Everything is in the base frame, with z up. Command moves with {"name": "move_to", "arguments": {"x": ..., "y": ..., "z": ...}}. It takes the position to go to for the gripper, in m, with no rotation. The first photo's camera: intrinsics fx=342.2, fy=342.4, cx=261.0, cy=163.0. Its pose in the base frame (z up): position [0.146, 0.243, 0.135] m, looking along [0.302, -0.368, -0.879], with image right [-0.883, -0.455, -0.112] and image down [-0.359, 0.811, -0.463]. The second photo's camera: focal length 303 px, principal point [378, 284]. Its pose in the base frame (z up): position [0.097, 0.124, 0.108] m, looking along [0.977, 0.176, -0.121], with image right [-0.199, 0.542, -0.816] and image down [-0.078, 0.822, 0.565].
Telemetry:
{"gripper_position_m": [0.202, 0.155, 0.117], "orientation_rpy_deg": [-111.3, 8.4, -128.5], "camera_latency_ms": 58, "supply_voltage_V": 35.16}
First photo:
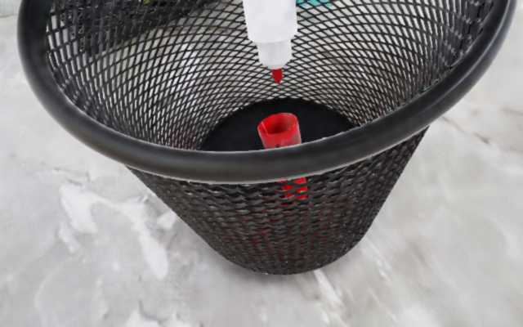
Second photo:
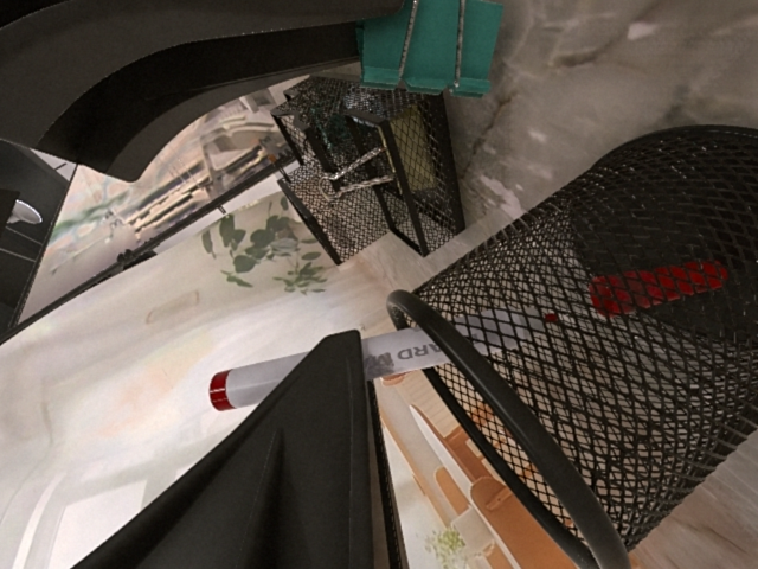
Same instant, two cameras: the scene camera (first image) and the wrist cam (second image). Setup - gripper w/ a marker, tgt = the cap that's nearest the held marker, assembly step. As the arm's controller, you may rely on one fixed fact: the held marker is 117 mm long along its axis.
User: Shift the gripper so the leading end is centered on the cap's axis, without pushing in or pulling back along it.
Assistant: {"name": "move_to", "arguments": {"x": 0.207, "y": 0.154, "z": 0.115}}

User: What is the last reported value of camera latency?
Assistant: 58 ms
